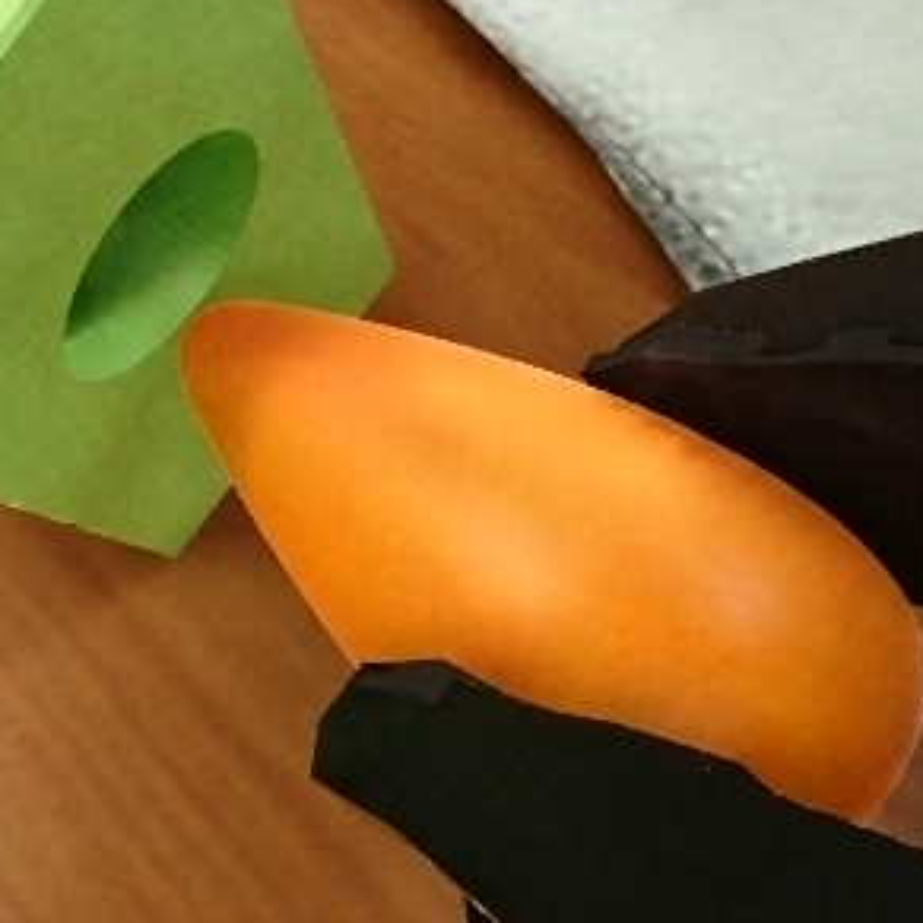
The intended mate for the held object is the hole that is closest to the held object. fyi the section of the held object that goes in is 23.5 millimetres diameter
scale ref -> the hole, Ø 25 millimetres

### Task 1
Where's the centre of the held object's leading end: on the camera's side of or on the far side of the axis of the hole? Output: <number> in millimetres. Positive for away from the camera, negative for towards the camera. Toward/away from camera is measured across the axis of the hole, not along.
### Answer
+7

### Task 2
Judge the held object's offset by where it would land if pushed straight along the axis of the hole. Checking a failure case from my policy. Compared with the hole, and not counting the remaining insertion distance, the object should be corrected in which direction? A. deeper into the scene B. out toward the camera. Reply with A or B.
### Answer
B

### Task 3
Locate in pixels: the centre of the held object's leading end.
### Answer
[189, 324]

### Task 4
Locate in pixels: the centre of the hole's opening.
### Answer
[164, 260]

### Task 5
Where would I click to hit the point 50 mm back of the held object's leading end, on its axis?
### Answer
[731, 722]

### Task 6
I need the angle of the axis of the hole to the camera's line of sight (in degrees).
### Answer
66.7°

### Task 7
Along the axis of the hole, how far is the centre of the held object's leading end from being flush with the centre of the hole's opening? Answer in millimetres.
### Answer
3 mm

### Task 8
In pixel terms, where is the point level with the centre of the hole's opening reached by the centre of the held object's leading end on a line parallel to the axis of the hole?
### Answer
[166, 308]

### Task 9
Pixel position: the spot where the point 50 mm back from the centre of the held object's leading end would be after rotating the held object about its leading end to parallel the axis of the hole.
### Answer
[738, 714]

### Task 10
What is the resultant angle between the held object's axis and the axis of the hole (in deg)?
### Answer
1.1°
